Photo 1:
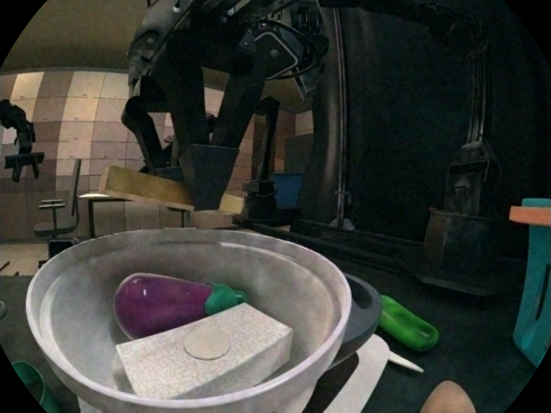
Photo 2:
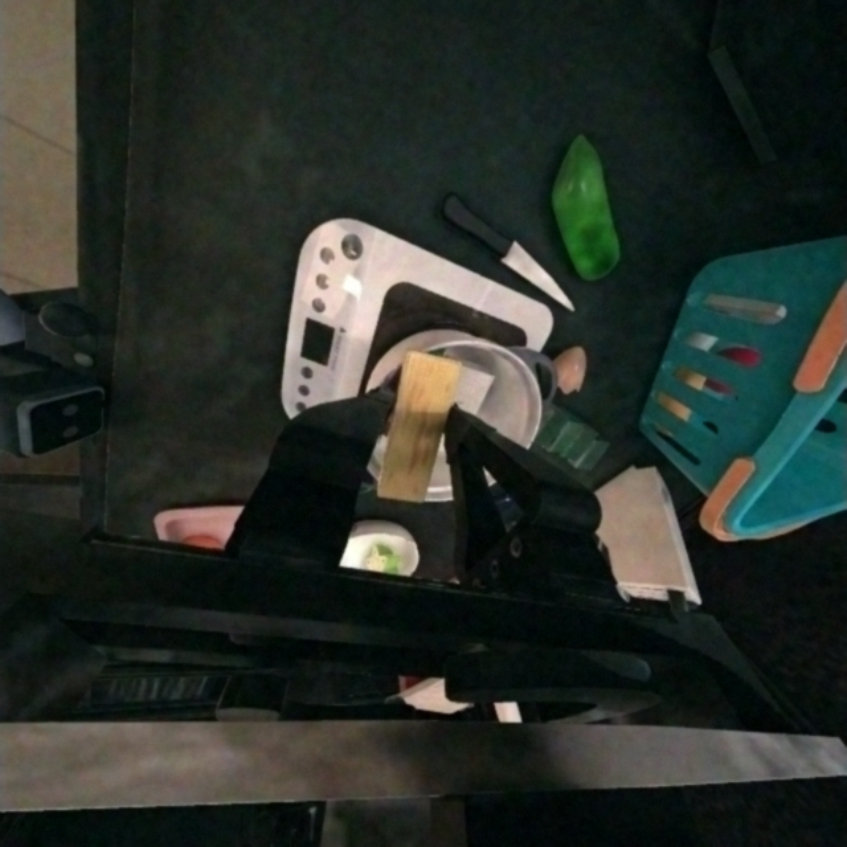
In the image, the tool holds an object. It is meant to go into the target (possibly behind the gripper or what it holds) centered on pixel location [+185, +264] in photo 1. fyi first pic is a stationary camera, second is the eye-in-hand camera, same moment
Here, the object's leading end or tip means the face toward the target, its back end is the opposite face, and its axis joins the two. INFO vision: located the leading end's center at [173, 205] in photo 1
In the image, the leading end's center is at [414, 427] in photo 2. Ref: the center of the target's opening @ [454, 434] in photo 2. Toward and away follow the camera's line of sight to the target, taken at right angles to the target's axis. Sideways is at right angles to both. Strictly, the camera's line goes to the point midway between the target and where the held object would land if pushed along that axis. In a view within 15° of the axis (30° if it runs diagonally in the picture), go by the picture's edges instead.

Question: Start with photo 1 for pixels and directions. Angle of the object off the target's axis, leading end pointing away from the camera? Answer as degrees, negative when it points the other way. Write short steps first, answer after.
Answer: If it were straight, the object would be seen about 84° from end-on
It's seen about 95° from end-on
Its back end leans 95 - 84 = 11° further from the camera, so its leading end points nearer to the camera
Final answer: -11

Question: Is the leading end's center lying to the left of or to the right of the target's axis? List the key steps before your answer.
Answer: Leading end at [173, 205], target at [185, 264]
Gap along the axis ≈ 18.5 mm
Pushed straight in, it lands at [174, 241]
Its miss has a component of 9.3 px to the left
Scale that way ≈ 2.19 px/mm
Offset = 9.3 / 2.19 = 4.2 mm
Final answer: left

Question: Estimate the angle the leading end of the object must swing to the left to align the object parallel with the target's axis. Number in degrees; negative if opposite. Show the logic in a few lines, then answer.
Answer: Leading end at [173, 205]
10 mm back along its center line: [175, 185]
If it were straight, that would be at [173, 185]
The difference has a component of 2.3 px to the right
At about 1.92 px/mm, that's 2.3 / 1.92 = 1.2 mm
Its back end leans asin(1.2 / 10) = 7° that way, so its leading end points to the left
Final answer: -7

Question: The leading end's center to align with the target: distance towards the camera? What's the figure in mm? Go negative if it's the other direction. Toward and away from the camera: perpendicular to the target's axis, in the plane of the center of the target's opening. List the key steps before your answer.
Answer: Photo 1: leading end at [173, 205], target at [185, 264]
Photo 2: leading end at [414, 427], target at [454, 434]
Let g be the gap along the axis, d the offset away from photo 1's camera, and s the offset to the right in photo 1
s ≈ -4.2 mm
In photo 1 it looks 29.6 mm out along the axis: 0.93 g + 0.37 d + 0.01 s = 29.6
In photo 2 it looks -12.2 mm out along the axis: 0.62 g - 0.73 d - 0.29 s = -12.2
Solving: g = 18.4 mm, d = 34.0 mm
Final answer: 34.0
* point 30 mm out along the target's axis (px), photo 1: [183, 182]
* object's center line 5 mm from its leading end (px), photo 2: [415, 430]
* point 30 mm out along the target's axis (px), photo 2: [470, 465]
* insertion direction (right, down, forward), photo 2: [-0.19, -0.52, 0.83]
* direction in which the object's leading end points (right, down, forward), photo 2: [-0.12, -0.32, 0.94]
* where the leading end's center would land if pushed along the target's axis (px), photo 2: [409, 410]
